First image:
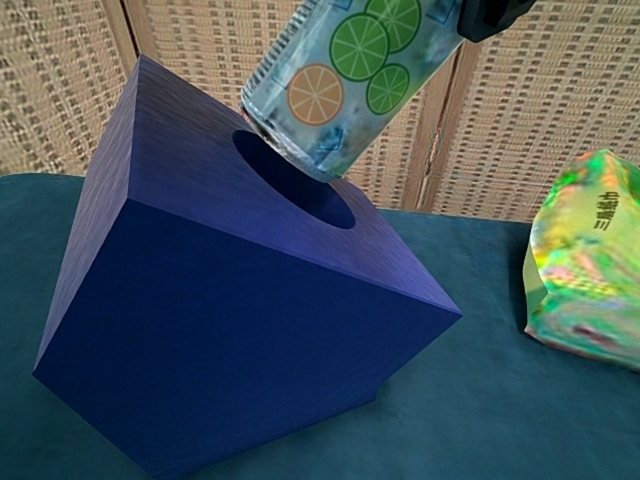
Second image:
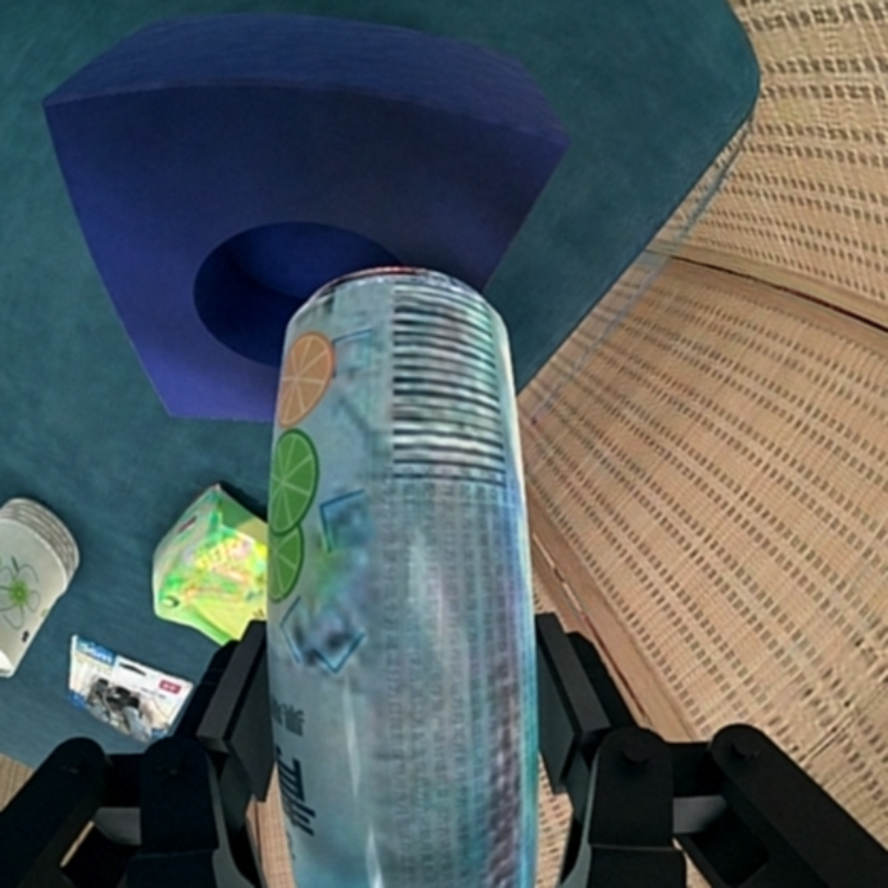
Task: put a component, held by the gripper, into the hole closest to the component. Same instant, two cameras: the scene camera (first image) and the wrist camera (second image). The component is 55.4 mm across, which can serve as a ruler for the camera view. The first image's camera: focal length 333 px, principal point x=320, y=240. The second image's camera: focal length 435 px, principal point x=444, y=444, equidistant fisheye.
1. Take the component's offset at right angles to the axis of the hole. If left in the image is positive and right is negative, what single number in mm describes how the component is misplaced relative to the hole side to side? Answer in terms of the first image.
+11.9 mm
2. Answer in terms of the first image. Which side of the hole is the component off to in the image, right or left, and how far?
Left, 11.9 mm
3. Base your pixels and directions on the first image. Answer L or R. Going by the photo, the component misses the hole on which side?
L
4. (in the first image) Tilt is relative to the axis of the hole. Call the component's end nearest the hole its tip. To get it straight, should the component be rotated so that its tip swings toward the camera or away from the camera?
Away from the camera
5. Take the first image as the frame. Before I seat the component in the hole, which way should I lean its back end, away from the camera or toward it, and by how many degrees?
Toward the camera, by 2 degrees.
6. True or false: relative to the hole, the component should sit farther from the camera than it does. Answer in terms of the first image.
False
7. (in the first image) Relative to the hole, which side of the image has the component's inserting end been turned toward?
Left
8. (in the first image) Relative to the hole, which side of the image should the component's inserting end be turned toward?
Right
